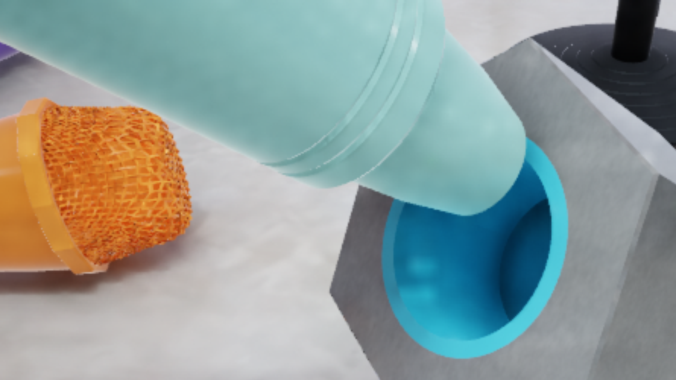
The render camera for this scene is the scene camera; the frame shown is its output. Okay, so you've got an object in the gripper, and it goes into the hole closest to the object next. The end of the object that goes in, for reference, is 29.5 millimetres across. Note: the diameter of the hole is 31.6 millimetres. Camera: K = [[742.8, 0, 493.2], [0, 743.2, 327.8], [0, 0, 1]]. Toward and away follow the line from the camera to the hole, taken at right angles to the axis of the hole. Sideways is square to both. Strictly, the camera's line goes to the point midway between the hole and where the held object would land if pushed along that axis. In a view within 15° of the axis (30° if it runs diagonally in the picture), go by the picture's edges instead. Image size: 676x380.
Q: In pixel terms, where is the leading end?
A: [484, 165]
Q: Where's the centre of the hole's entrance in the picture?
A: [466, 241]
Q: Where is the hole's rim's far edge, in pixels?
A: [400, 214]
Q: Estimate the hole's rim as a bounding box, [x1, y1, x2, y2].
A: [393, 143, 551, 341]
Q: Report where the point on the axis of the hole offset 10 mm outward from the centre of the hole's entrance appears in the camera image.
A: [424, 229]
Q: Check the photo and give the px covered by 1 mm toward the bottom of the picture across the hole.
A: 6.3
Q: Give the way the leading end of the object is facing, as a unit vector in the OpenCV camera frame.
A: [0.60, 0.24, 0.77]
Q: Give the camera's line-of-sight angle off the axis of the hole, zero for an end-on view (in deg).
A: 39.8°
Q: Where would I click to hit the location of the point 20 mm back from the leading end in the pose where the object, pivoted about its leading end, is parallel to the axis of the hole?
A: [393, 124]
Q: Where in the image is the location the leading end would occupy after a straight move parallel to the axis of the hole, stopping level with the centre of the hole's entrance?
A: [496, 170]
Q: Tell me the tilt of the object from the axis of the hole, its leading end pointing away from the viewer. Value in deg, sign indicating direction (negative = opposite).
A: -5.0
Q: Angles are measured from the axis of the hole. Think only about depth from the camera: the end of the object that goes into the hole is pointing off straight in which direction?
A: Toward the camera
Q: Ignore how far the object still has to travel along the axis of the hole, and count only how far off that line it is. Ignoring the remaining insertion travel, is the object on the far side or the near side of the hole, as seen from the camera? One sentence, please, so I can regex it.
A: It is on the near side.
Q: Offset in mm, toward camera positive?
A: 0.8 mm
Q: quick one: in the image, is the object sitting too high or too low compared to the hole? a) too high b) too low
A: a
